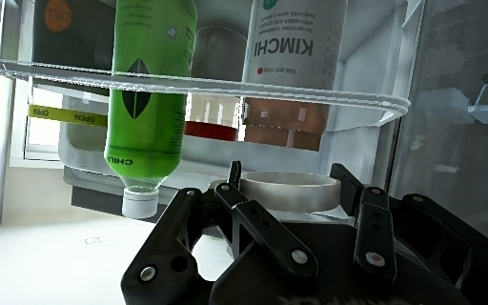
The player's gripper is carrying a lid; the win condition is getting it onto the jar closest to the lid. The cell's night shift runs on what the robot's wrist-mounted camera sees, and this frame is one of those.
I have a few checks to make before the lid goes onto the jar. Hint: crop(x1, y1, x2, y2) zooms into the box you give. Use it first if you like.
crop(160, 0, 430, 270)
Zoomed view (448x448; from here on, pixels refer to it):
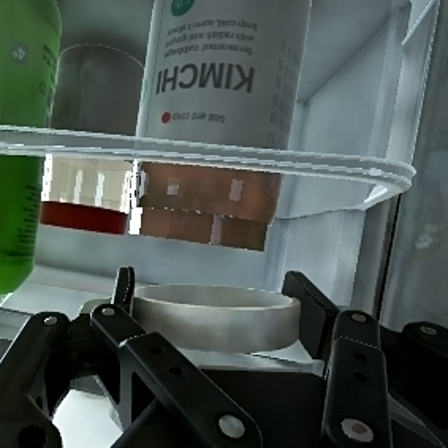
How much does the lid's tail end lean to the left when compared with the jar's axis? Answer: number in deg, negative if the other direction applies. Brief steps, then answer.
Leading end at (210, 293)
10 mm back along its center line: (209, 315)
If it were straight, that would be at (206, 315)
The difference has a component of 2.6 px to the right
At about 2.27 px/mm, that's 2.6 / 2.27 = 1.1 mm
Its tail end leans asin(1.1 / 10) = 6° that way, so its leading end points to the left
Answer: -6
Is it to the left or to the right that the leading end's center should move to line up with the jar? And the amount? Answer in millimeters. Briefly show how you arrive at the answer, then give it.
Leading end at (210, 293), jar at (194, 242)
Gap along the axis ≈ 22.1 mm
Pushed straight on, it lands at (217, 245)
Its miss has a component of 22.7 px to the right
Scale that way ≈ 2.12 px/mm
Offset = 22.7 / 2.12 = 10.7 mm
Answer: 10.7 mm left
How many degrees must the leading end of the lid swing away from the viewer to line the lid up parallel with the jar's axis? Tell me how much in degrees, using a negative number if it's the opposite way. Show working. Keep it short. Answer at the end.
If it were straight, the lid would be seen about 98° from end-on
It's seen about 98° from end-on
Its tail end leans 98 - 98 = 0°
Answer: 0
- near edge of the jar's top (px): (192, 241)
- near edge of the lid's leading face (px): (211, 308)
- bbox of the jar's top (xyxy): [130, 233, 262, 251]
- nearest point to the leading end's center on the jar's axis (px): (188, 284)
